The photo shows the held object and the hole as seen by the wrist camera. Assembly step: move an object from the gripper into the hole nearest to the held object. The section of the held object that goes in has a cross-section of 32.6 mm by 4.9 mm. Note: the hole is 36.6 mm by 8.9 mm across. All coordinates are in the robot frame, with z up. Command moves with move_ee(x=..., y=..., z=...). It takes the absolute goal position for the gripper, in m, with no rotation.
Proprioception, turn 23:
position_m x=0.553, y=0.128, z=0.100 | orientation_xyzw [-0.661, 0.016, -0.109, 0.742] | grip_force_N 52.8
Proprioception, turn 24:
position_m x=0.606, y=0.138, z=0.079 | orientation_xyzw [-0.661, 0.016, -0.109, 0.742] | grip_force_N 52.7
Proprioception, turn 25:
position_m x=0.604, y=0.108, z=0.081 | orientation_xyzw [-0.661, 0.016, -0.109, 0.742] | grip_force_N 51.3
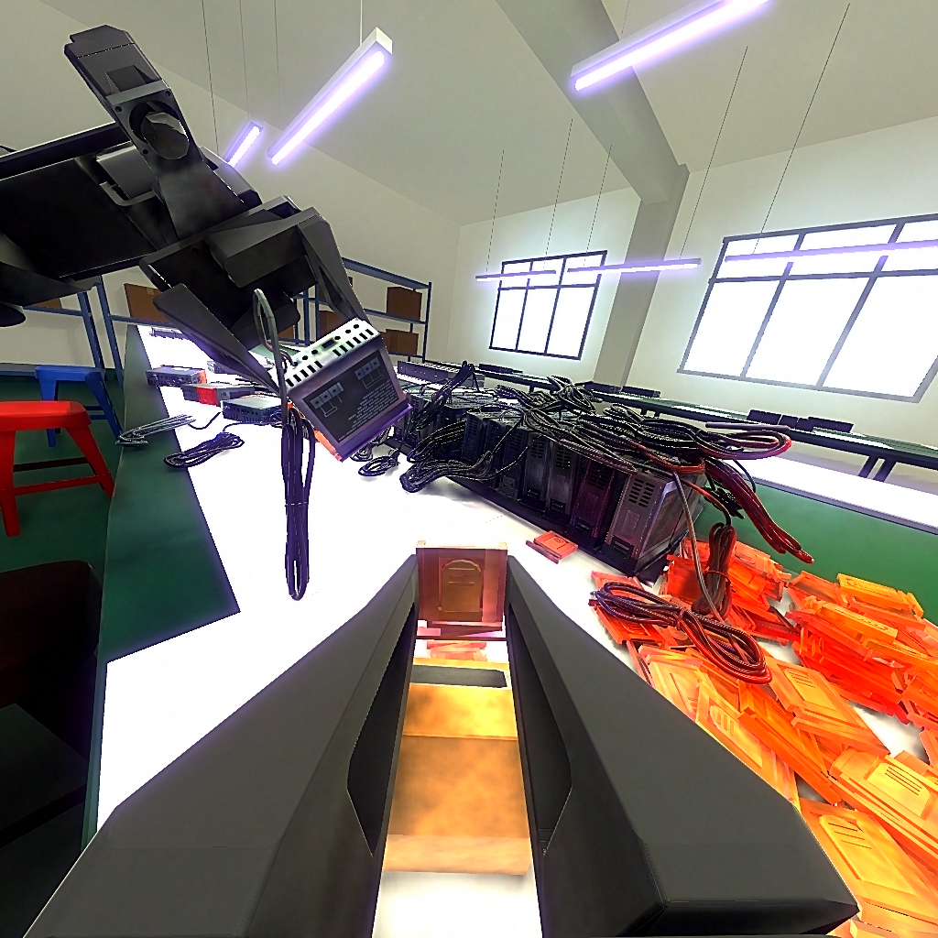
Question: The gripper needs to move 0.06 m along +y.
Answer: move_ee(x=0.604, y=0.168, z=0.081)
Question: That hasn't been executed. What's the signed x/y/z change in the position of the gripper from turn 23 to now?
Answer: x=0.051, y=-0.020, z=-0.019
